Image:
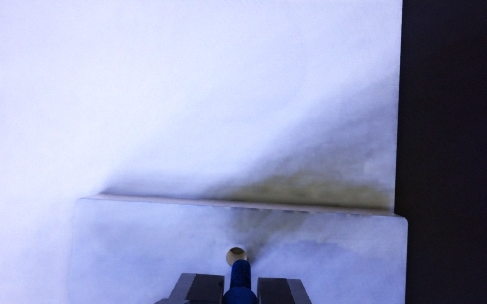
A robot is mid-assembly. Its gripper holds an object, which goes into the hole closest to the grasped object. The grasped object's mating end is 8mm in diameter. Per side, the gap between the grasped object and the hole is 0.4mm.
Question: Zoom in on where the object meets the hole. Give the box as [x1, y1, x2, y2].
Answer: [190, 204, 290, 304]
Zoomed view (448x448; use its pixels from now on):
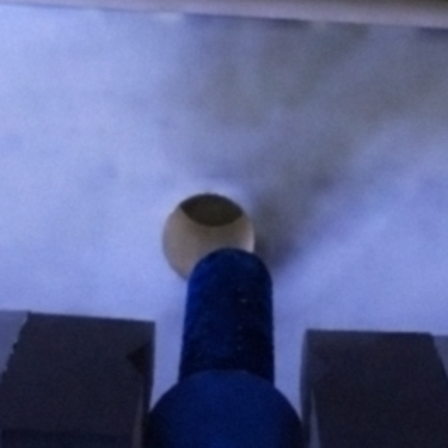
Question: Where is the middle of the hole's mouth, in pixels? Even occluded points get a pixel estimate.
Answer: (208, 239)
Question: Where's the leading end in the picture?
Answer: (230, 284)
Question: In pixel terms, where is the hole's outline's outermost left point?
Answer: (163, 235)
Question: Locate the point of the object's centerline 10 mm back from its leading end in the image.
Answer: (227, 354)
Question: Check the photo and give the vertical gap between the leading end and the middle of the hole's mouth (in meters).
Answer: 0.0036
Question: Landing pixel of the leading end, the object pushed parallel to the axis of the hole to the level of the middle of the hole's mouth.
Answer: (231, 266)
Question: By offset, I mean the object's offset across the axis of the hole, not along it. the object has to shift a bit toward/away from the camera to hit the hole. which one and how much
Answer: toward, 2.4 mm
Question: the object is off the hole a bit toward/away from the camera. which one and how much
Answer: away, 2.4 mm
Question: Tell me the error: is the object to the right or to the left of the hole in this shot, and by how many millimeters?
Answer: To the right, 2.5 millimeters
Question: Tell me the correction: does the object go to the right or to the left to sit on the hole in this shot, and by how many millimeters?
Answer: To the left, 2.5 millimeters
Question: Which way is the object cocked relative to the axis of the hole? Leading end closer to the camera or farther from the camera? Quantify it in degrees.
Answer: 7 deg closer
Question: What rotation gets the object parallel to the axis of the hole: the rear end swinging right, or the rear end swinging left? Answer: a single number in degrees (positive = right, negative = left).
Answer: -1
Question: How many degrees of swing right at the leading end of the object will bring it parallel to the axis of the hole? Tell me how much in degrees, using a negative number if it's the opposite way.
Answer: 1
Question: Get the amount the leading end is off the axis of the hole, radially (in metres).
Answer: 0.0035
